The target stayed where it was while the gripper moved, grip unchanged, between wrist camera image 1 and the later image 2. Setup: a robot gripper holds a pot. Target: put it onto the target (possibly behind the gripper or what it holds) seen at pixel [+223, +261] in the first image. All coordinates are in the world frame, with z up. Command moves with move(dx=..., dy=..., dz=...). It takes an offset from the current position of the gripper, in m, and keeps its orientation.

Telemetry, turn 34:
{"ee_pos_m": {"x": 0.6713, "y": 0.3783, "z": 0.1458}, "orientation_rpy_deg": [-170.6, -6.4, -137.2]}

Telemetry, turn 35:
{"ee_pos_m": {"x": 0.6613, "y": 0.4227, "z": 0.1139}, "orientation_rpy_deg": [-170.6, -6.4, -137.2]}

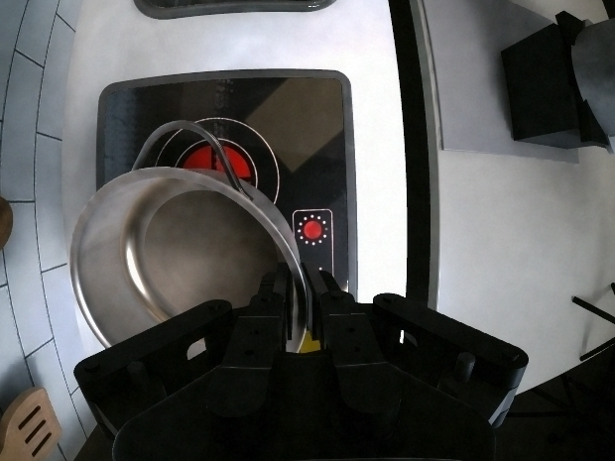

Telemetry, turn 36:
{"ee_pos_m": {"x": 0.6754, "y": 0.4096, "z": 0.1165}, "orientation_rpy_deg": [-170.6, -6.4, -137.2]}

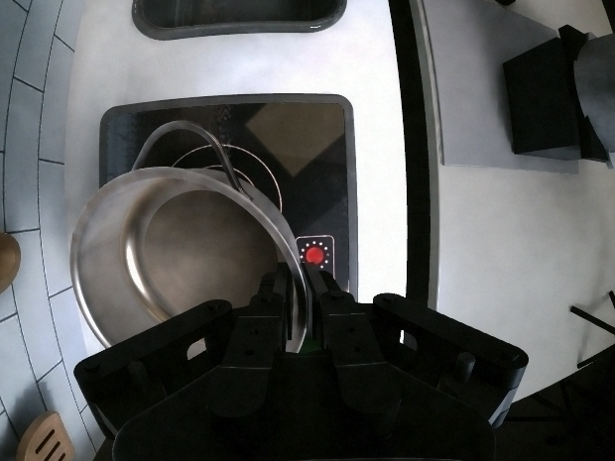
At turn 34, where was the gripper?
{"x": 0.6713, "y": 0.3783, "z": 0.1458}
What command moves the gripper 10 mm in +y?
move(dx=0.0000, dy=0.0100, dz=0.0000)
